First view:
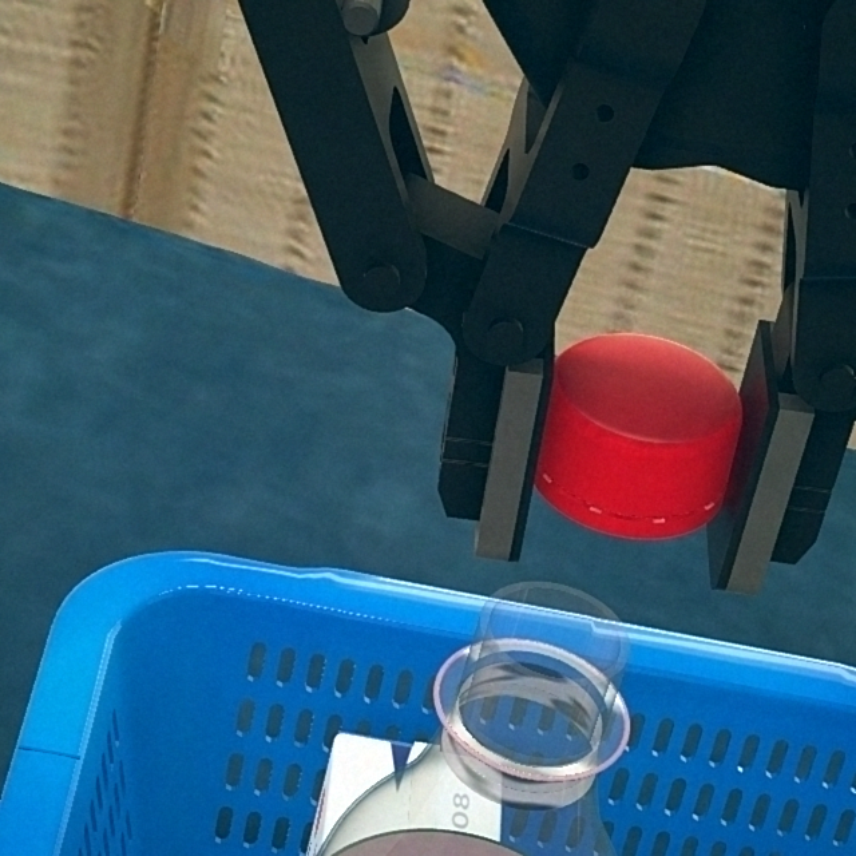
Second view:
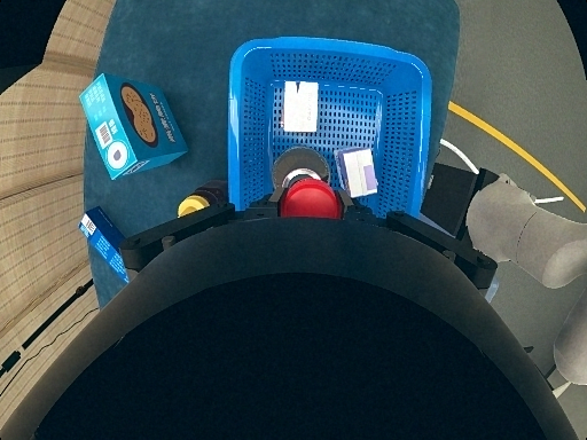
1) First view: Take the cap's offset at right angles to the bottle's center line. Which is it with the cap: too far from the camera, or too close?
Too far from the camera, 2.5 mm.
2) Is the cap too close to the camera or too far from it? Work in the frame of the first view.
Too far
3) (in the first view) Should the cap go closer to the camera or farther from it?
Closer
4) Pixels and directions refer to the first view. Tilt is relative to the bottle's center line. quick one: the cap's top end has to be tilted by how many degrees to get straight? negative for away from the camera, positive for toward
-2°
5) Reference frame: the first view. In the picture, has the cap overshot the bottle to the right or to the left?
It has overshot to the right.
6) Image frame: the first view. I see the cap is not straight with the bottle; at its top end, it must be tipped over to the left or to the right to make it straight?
It must be tipped to the right.
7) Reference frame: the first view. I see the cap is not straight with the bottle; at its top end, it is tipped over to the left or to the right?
It is tipped to the left.
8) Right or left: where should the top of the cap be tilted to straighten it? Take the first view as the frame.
right
